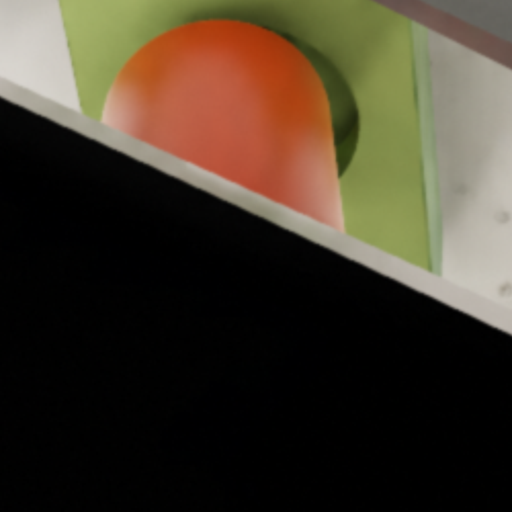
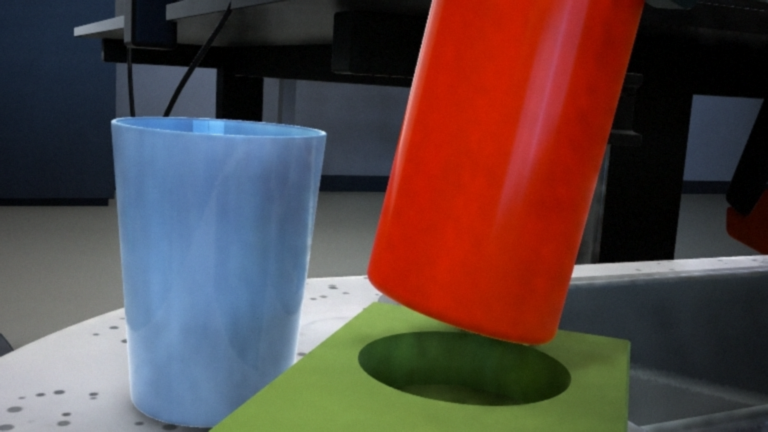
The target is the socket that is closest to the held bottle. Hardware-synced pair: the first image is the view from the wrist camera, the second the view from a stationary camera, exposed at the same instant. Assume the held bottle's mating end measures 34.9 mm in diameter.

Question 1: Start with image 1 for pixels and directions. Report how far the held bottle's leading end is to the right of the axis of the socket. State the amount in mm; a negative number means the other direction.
-4.2
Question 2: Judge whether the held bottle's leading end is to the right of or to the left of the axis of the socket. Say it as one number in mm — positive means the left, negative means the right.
4.2
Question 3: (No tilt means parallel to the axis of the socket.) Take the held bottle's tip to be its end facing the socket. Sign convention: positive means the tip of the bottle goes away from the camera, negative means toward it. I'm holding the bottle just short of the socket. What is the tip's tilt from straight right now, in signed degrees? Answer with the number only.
12
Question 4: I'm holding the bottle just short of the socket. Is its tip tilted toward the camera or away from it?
Away from the camera.
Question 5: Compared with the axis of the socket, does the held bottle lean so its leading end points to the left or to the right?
Left
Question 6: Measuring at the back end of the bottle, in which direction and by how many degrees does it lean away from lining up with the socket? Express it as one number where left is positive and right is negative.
-9°
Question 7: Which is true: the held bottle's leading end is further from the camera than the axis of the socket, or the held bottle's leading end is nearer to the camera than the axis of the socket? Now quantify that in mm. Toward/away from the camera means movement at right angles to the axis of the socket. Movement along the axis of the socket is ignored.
Nearer, 4.0 mm
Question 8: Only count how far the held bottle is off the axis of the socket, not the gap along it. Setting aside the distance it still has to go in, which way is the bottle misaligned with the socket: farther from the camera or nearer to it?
Nearer
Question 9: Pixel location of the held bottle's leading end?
(216, 122)
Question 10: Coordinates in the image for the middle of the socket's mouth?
(244, 122)
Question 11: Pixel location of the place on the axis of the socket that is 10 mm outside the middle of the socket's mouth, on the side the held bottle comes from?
(236, 158)
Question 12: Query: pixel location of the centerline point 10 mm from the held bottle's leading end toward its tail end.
(219, 149)
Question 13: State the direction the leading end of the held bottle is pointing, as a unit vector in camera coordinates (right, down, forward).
[-0.04, -0.40, 0.91]
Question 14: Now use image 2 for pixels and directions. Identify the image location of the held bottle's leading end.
(457, 310)
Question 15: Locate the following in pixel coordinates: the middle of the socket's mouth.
(463, 364)
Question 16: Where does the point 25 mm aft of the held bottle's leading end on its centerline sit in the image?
(502, 174)
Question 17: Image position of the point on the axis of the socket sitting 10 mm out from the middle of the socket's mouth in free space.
(468, 307)
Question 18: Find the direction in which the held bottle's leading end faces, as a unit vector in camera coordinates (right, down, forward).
[-0.30, 0.95, 0.08]
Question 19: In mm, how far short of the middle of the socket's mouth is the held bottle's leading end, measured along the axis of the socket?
7.6 mm
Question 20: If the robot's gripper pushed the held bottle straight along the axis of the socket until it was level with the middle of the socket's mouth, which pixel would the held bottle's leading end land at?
(453, 352)
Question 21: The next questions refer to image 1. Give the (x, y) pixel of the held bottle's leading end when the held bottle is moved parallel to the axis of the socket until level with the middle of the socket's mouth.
(222, 95)
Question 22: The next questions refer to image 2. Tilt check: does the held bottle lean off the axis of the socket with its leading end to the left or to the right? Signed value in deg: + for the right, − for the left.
-13
